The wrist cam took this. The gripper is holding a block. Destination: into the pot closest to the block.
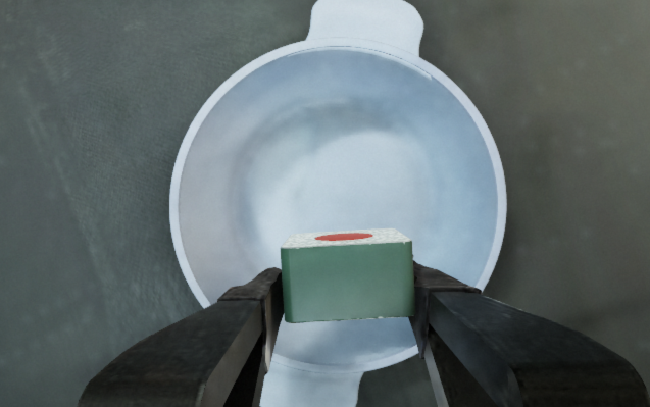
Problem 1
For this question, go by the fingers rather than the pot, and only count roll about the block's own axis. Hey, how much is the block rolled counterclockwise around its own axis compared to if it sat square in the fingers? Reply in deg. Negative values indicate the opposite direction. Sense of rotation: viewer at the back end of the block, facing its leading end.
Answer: 2
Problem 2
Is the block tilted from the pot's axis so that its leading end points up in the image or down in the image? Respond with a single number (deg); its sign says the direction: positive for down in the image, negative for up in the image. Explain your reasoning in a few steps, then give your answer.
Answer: Leading end at [344, 260]
30 mm back along its center line: [347, 277]
If it were straight, that would be at [347, 278]
The difference has a component of 0.8 px up in the image
At about 3.42 px/mm, that's 0.8 / 3.42 = 0.2 mm
Its back end leans asin(0.2 / 30) = 0° that way
So: 0
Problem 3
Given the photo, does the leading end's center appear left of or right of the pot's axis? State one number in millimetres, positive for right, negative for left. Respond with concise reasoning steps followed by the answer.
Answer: Leading end at [344, 260], pot at [337, 208]
Gap along the axis ≈ 1.3 mm
Pushed straight in, it lands at [344, 259]
Its miss has a component of 6.9 px right
Scale that way ≈ 2.79 px/mm
Offset = 6.9 / 2.79 = 2.5 mm
So: 2.5
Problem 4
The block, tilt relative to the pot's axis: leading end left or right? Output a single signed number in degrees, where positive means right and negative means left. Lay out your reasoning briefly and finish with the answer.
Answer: Leading end at [344, 260]
30 mm back along its center line: [347, 277]
If it were straight, that would be at [347, 278]
The difference has a component of 0.6 px left
At about 3.45 px/mm, that's 0.6 / 3.45 = 0.2 mm
Its back end leans asin(0.2 / 30) = 0° that way
So: 0
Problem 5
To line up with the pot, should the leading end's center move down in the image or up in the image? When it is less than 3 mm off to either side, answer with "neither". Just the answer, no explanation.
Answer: up
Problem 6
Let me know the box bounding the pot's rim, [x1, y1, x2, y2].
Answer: [178, 47, 497, 364]
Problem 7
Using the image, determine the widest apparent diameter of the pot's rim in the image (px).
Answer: 321 px
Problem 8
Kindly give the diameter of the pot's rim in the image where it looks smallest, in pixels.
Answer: 316 px
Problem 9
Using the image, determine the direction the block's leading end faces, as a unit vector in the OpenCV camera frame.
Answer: [0.01, -0.04, 1.00]
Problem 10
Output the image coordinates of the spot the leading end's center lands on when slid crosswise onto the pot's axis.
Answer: [337, 208]
